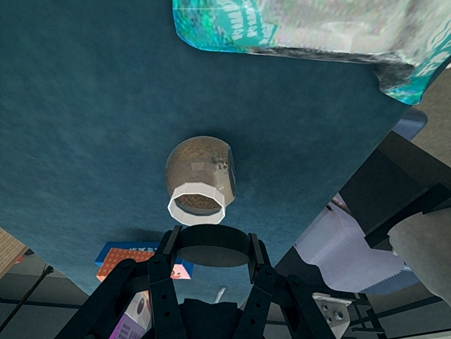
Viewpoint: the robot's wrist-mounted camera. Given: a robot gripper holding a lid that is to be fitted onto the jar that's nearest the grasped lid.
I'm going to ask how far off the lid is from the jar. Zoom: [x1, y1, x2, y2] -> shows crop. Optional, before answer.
[130, 130, 300, 300]
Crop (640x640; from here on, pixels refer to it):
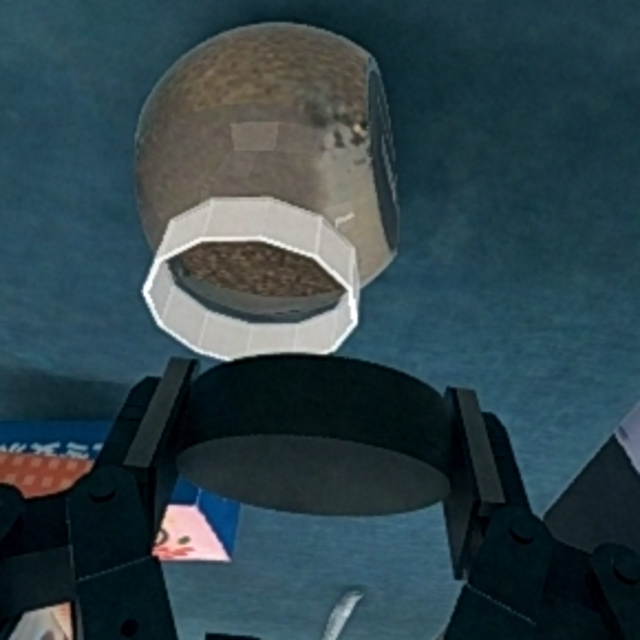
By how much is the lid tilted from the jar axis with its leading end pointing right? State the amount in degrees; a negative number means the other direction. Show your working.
Leading end at (320, 408)
10 mm back along its center line: (316, 450)
If it were straight, that would be at (316, 448)
The difference has a component of 0.0 px left
At about 4.14 px/mm, that's 0.0 / 4.14 = 0.0 mm
Its tail end leans asin(0.0 / 10) = 0° that way
So: 0
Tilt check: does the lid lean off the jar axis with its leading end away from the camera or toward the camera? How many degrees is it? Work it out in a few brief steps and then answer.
Leading end at (320, 408)
10 mm back along its center line: (316, 450)
If it were straight, that would be at (316, 448)
The difference has a component of 2.7 px away from the camera
At about 1.94 px/mm, that's 2.7 / 1.94 = 1.4 mm
Its tail end leans asin(1.4 / 10) = 8° that way, so its leading end points toward the camera
So: toward, 8 deg
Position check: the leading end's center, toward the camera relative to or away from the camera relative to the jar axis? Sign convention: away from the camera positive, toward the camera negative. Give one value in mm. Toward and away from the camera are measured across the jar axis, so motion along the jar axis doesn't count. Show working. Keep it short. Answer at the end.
Leading end at (320, 408), jar at (251, 307)
Gap along the axis ≈ 23.0 mm
Pushed straight on, it lands at (327, 330)
Its miss has a component of 12.2 px away from the camera
Scale that way ≈ 2.14 px/mm
Offset = 12.2 / 2.14 = 5.7 mm
So: +5.7
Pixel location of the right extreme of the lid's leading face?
(446, 423)
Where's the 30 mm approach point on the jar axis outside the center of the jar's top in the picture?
(229, 414)
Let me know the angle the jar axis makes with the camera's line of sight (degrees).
55 deg
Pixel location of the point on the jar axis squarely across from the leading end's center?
(235, 386)
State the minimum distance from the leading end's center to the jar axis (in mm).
22.4 mm
